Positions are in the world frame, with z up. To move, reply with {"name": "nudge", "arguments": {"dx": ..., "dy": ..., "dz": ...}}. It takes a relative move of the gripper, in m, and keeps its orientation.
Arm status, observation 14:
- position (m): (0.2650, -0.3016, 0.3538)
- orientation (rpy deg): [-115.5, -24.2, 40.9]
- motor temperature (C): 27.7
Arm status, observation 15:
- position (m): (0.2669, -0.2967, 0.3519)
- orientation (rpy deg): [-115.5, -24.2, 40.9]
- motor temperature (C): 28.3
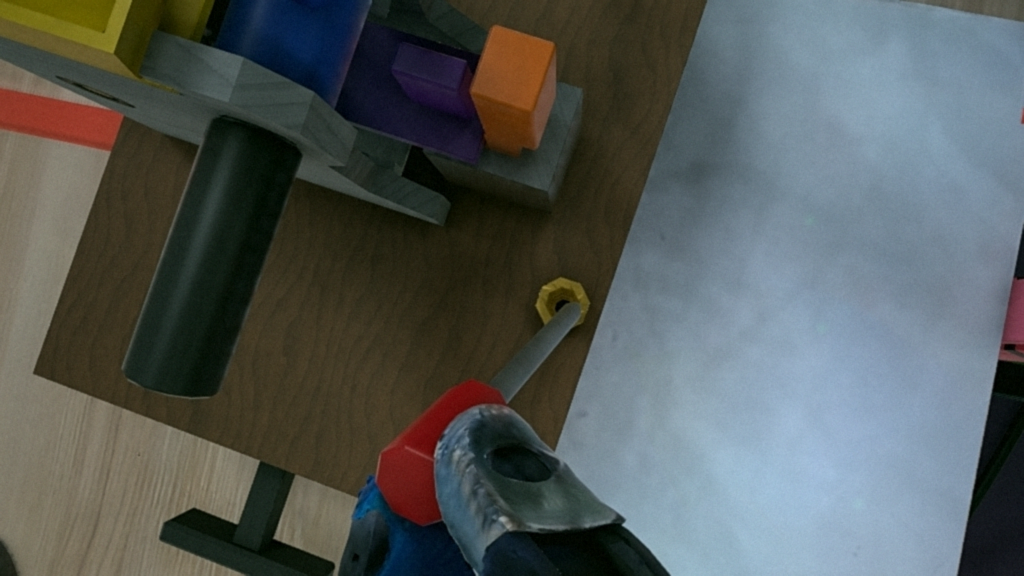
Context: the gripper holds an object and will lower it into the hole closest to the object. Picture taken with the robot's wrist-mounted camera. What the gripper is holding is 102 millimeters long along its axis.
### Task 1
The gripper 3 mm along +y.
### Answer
{"name": "nudge", "arguments": {"dx": 0.0000, "dy": 0.0030, "dz": 0.0000}}
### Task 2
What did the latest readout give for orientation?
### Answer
[-115.5, -24.2, 40.9]
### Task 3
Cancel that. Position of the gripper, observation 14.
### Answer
(0.2650, -0.3016, 0.3538)
